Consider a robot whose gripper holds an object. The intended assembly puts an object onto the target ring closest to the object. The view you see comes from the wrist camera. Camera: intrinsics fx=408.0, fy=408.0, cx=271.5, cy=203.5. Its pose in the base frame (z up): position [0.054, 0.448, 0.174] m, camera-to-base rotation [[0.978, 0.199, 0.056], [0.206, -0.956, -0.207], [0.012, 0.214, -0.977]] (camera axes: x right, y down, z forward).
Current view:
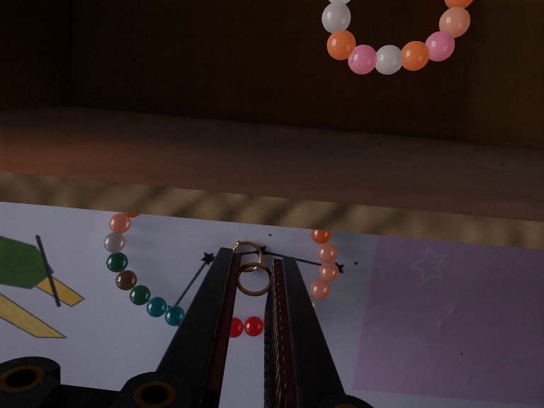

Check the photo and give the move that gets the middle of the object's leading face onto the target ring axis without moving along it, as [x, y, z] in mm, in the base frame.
[-4.4, 0.0, 0.0]
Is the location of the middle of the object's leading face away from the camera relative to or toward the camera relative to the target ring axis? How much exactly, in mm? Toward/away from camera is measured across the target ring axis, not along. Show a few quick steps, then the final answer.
Leading end at (255, 277), target ring at (245, 256)
Gap along the axis ≈ 18.1 mm
Pushed straight on, it lands at (256, 259)
Its miss has a component of 1.0 px away from the camera
Scale that way ≈ 2.47 px/mm
Offset = 1.0 / 2.47 = 0.4 mm
Answer: Away, 0.4 mm
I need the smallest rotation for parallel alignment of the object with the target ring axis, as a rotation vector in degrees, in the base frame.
[-7, -1, 0]
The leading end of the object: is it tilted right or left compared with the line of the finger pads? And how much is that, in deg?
Can't tell exactly from this view: probably between 20° left and 14° right. A closer look or another angle would help.
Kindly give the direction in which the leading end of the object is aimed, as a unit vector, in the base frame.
[-0.02, 0.12, -0.99]
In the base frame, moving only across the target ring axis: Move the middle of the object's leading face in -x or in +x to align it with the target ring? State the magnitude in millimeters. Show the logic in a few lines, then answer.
Move right ≈ -4.3 mm, along [1.00, 0.09, 0.00]
Move away from the camera ≈ -0.4 mm, along [0.09, -1.00, 0.00]
x: -4.3 × 1.0 + -0.4 × 0.09 = -4.3 mm
Answer: -x, 4.3 mm
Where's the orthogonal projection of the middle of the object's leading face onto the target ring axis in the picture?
(243, 275)
